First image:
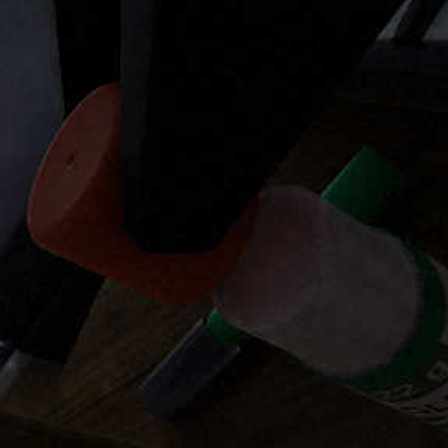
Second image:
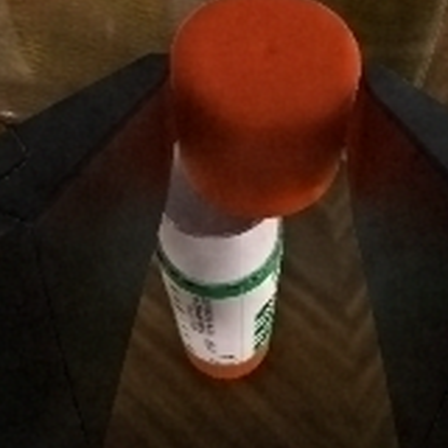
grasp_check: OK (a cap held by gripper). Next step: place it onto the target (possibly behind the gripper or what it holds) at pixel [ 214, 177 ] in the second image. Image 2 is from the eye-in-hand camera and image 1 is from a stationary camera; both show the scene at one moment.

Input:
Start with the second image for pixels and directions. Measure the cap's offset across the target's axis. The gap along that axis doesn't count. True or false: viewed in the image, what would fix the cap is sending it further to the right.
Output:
False
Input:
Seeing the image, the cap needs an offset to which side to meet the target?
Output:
The left
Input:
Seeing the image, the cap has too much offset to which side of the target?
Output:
The right
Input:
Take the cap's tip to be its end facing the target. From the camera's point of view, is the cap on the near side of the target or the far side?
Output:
The far side.
